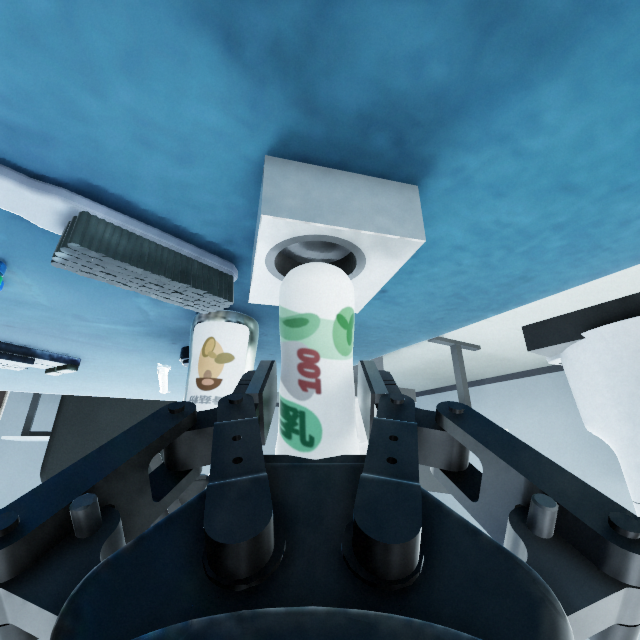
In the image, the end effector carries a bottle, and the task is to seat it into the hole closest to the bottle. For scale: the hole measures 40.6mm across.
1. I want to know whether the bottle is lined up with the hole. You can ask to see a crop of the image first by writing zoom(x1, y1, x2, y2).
zoom(170, 180, 500, 510)
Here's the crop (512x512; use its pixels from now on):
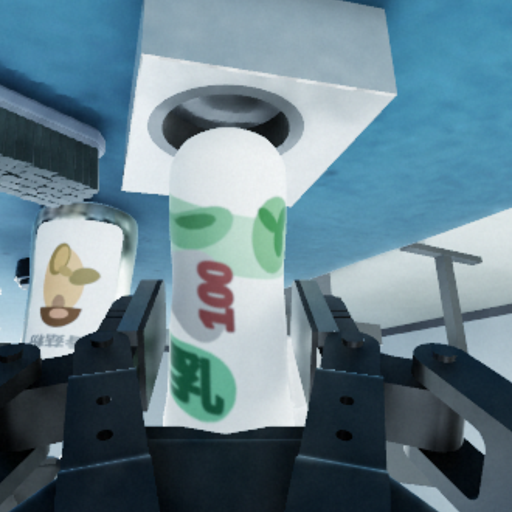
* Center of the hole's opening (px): (225, 131)
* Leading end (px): (227, 138)
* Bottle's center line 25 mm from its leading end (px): (227, 215)
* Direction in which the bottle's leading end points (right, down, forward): [-0.01, -0.97, 0.25]
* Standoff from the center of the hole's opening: 2 mm
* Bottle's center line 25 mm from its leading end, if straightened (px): (227, 211)
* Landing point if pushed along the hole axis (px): (227, 132)

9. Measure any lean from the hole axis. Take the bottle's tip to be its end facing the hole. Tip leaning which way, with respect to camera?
Toward the camera.

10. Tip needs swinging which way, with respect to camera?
Away from the camera.

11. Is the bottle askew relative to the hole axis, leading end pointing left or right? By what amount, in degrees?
0.1 degrees right
